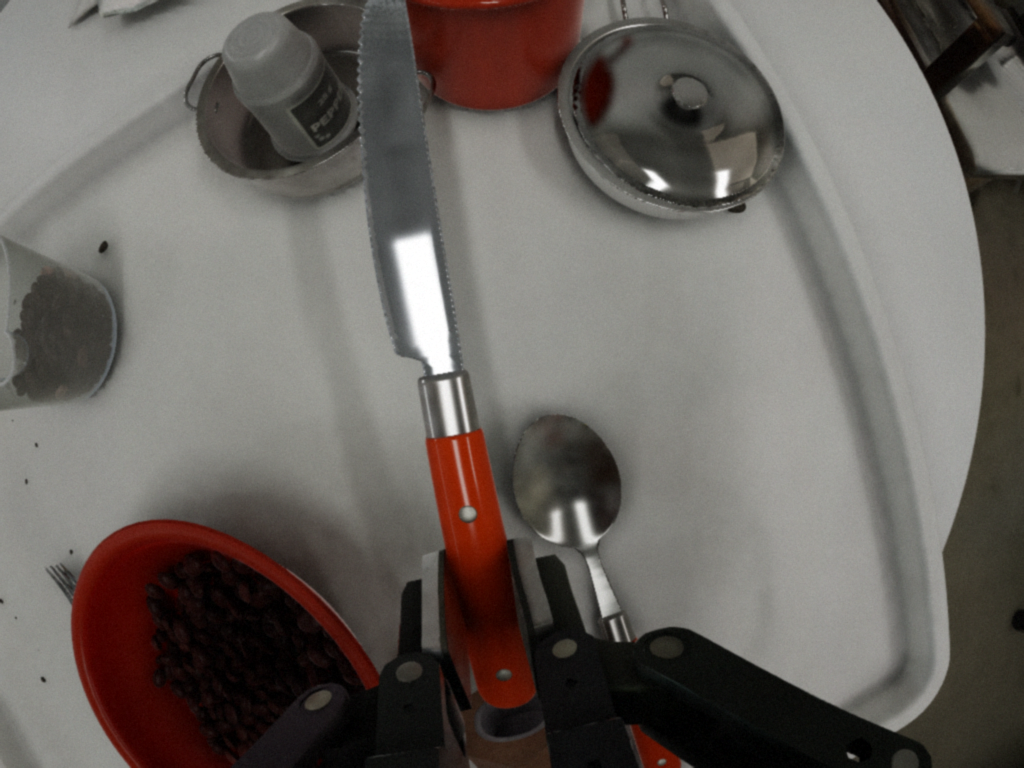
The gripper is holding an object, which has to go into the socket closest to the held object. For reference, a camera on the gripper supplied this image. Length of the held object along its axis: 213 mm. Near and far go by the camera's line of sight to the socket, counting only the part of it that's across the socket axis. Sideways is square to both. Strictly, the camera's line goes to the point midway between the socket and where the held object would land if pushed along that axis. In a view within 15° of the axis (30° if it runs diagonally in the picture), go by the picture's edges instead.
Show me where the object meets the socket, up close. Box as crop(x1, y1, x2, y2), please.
crop(360, 458, 670, 768)
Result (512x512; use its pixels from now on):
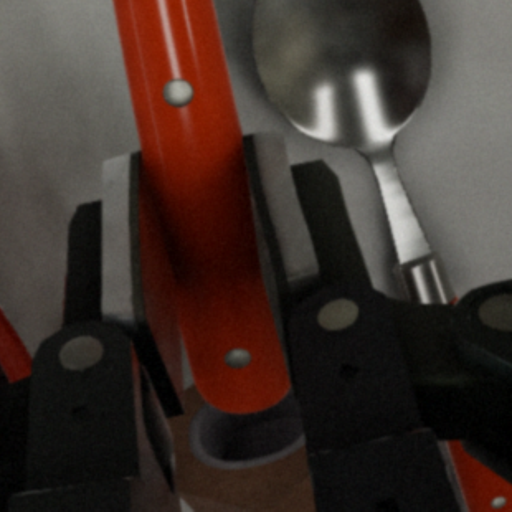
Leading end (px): (251, 404)
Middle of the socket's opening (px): (252, 424)
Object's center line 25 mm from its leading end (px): (227, 301)
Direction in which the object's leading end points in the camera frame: [0.17, 0.98, 0.14]
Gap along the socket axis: 16.4 mm
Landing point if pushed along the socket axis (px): (277, 440)

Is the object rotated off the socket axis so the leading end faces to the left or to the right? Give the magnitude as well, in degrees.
Left, 15°

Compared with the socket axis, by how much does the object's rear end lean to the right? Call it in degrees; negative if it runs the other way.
15

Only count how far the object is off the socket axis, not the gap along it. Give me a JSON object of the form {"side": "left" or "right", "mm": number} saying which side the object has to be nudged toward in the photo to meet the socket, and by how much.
{"side": "left", "mm": 2.2}

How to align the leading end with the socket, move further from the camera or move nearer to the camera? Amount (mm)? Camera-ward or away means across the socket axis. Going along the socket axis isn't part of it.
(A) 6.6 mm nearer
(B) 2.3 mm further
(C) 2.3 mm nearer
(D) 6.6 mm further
D

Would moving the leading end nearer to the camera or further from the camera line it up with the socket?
Further

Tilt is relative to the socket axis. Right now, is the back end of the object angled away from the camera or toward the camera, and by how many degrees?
Away from the camera, 12 degrees
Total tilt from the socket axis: 19°
